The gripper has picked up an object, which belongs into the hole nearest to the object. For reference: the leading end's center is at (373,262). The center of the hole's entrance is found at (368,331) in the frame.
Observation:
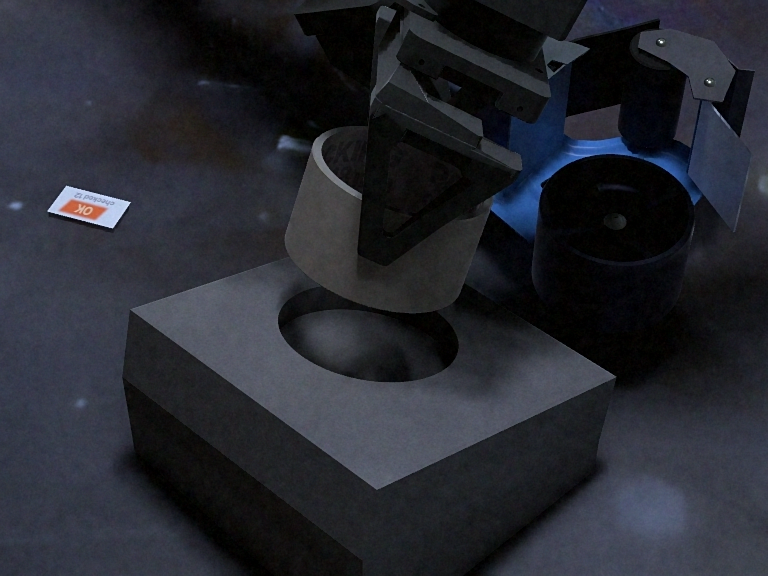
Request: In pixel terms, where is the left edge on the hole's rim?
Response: (278,314)
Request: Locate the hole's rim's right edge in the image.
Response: (458,348)
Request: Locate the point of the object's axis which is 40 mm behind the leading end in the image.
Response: (398,187)
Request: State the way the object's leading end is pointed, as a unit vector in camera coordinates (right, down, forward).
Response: [-0.29, 0.83, 0.47]
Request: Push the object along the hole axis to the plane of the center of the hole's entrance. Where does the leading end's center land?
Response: (361,324)
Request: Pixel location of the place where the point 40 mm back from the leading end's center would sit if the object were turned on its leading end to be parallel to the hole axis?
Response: (387,185)
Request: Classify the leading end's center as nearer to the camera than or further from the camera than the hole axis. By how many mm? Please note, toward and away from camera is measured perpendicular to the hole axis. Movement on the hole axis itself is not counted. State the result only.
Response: further, 4.5 mm
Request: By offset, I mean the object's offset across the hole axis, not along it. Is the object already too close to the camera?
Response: No
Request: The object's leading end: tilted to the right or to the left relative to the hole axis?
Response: left
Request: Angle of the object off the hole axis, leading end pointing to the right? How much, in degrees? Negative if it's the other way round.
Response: -7.1
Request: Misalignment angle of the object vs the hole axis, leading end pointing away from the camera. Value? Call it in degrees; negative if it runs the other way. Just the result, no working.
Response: -0.8
